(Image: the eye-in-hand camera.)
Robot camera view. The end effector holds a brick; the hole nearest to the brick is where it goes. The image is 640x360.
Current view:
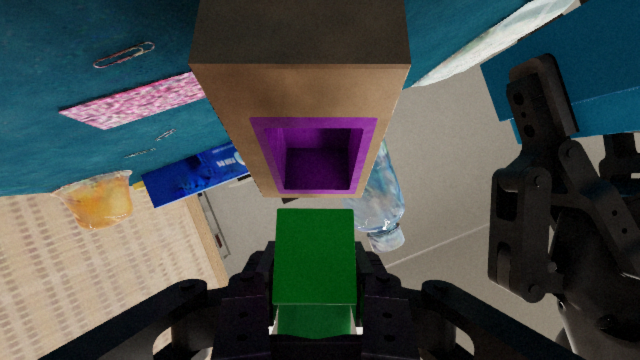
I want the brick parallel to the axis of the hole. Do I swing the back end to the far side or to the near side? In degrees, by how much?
0°
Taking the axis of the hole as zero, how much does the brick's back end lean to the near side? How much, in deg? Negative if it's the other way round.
0
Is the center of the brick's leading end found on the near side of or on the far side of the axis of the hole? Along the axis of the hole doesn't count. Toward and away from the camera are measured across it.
far side
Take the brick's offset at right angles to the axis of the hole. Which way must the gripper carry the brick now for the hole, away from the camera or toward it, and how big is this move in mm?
Toward the camera, 20.5 mm.
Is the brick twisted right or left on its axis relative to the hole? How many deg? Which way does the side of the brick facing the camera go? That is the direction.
2° right
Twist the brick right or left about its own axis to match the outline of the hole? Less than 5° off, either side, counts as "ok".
ok
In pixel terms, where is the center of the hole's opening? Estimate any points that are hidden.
(315, 165)
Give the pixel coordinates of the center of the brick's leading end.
(314, 225)
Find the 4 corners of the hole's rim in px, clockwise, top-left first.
(263, 127), (364, 128), (349, 189), (284, 189)
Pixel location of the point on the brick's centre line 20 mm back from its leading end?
(314, 267)
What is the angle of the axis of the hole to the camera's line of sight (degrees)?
66
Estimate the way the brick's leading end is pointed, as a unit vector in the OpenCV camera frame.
[0.00, -0.93, 0.36]
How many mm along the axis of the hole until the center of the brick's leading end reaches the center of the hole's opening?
23.1 mm
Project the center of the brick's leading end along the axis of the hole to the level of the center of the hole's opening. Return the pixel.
(315, 181)
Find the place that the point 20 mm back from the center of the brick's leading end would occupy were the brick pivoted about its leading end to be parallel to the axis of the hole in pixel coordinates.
(314, 267)
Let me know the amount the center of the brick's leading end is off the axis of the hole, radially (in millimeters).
20.5
